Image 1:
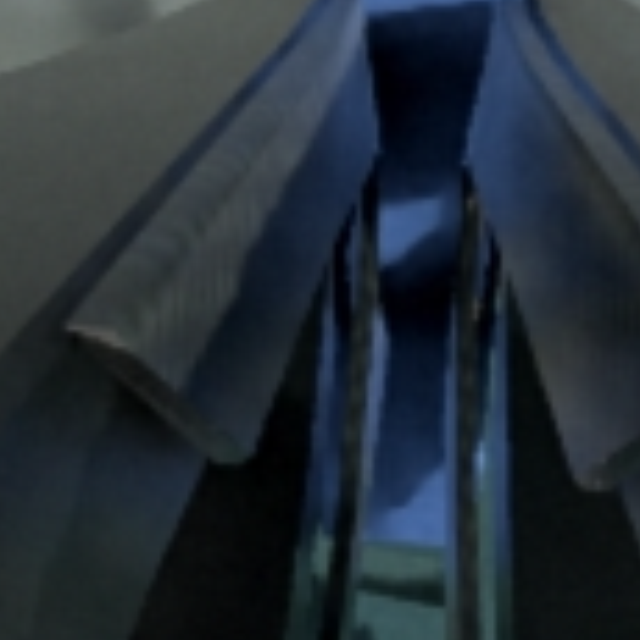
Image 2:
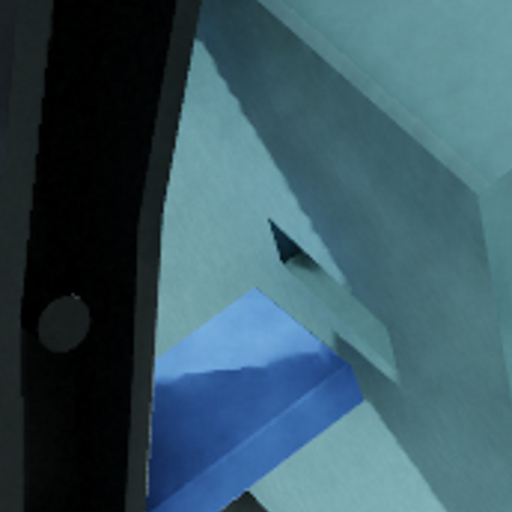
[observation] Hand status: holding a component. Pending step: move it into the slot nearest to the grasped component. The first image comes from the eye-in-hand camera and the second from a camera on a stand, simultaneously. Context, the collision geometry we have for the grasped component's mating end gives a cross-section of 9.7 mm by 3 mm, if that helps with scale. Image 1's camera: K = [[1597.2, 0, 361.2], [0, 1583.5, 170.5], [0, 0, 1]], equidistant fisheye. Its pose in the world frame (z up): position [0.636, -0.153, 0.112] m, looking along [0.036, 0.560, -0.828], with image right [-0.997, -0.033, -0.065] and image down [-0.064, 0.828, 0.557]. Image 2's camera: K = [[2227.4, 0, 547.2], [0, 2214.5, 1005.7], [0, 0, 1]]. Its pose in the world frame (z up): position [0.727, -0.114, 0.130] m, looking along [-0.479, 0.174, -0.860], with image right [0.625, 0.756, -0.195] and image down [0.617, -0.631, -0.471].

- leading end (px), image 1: (398, 527)
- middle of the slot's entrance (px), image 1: (388, 574)
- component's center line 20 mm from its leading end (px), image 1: (412, 282)
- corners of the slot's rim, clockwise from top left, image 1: (315, 537), (476, 567), (465, 612), (299, 580)
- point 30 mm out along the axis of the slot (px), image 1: (414, 182)
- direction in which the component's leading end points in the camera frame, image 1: [-0.02, 0.82, 0.57]
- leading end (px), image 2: (311, 342)
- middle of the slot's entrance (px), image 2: (332, 294)
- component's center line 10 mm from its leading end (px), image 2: (170, 446)
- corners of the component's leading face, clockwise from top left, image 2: (255, 284), (353, 360), (367, 400), (271, 324)
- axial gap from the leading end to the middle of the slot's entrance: 2.0 mm
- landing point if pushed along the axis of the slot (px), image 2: (339, 321)
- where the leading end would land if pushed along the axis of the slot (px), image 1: (397, 548)
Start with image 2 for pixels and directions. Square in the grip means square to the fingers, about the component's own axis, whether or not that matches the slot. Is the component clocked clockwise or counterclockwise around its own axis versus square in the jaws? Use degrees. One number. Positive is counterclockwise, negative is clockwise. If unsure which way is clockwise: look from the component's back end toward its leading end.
0
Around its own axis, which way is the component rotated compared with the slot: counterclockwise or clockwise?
counterclockwise
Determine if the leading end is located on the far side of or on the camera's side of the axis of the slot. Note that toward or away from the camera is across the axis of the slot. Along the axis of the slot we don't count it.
far side
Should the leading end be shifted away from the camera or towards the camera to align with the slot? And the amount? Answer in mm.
1.9 mm towards
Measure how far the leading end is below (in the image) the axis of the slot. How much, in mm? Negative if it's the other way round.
1.4
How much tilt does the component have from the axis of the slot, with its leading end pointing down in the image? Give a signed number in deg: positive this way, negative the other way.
0
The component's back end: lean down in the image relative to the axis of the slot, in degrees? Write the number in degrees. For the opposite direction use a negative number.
0
